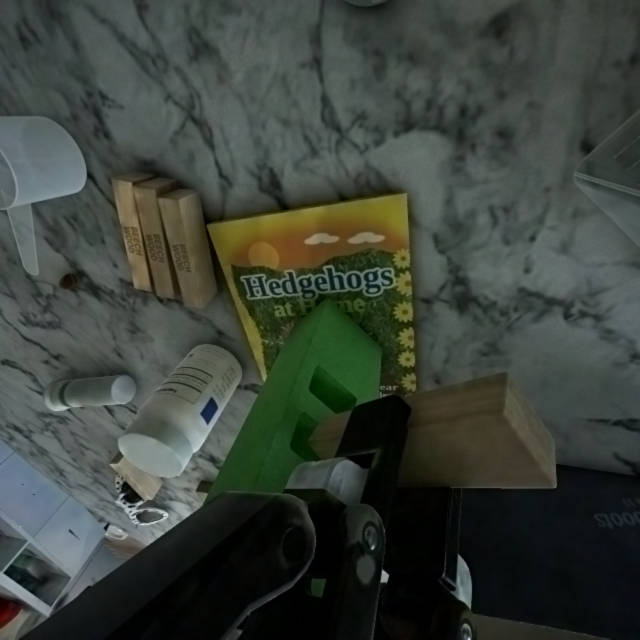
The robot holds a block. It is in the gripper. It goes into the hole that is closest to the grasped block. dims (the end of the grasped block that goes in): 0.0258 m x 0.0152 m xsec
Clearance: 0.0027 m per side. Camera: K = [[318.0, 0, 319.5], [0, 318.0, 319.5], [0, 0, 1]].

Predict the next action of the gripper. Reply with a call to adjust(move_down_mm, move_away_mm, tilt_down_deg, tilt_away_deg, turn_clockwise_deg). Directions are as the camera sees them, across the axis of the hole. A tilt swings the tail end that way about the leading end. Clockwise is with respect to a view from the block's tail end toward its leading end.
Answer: adjust(-3.0, 1.0, -10, 9, -12)
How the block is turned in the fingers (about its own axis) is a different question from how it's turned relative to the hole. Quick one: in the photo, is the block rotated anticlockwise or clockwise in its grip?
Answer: It's rotated clockwise in its grip.
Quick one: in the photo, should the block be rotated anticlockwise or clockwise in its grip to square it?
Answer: It should be rotated anticlockwise in its grip.
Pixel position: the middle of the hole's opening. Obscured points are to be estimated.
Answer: (321, 448)
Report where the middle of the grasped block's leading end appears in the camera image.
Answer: (332, 451)
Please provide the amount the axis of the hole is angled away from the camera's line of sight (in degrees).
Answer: 48°
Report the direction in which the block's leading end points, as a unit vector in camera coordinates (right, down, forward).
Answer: [-0.63, 0.38, 0.68]
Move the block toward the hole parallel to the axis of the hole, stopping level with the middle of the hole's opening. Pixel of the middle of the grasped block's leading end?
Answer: (323, 456)
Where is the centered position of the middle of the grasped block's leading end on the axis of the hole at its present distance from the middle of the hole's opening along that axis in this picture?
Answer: (331, 443)
